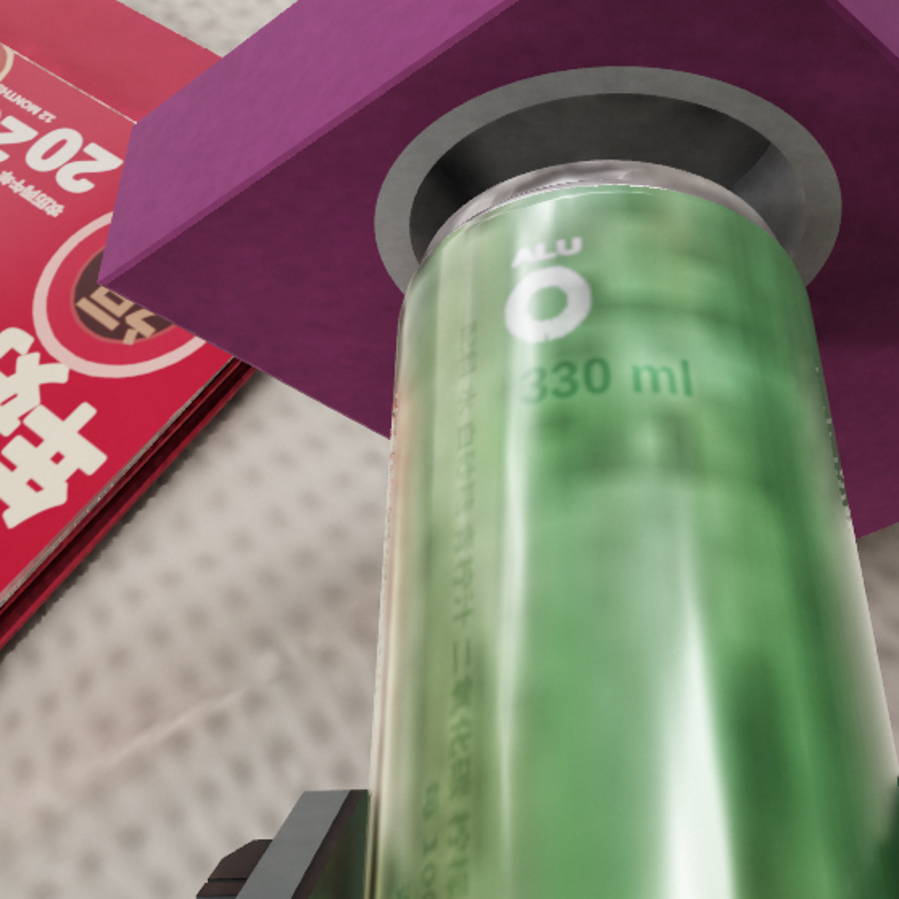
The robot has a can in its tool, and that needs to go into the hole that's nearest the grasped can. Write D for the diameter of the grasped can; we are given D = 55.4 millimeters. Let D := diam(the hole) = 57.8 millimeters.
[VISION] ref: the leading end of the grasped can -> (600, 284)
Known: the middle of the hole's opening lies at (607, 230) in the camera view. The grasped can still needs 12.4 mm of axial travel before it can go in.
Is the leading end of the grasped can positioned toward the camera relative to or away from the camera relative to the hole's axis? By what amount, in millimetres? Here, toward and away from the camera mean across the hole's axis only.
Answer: toward, 3.8 mm

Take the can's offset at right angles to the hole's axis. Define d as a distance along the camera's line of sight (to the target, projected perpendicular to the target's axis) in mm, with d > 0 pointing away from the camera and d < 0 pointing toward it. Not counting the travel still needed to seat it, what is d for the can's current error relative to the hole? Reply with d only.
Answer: -3.8

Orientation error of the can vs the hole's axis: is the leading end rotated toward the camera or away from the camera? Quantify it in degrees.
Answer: away, 3°

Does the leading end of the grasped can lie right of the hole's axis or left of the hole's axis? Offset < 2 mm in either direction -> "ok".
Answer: ok

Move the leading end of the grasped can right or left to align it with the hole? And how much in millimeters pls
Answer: right, 1.4 mm
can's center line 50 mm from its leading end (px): (621, 621)
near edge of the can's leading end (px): (592, 155)
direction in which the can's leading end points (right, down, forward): [-0.01, -0.67, 0.74]
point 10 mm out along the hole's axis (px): (611, 286)
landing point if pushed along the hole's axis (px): (596, 214)
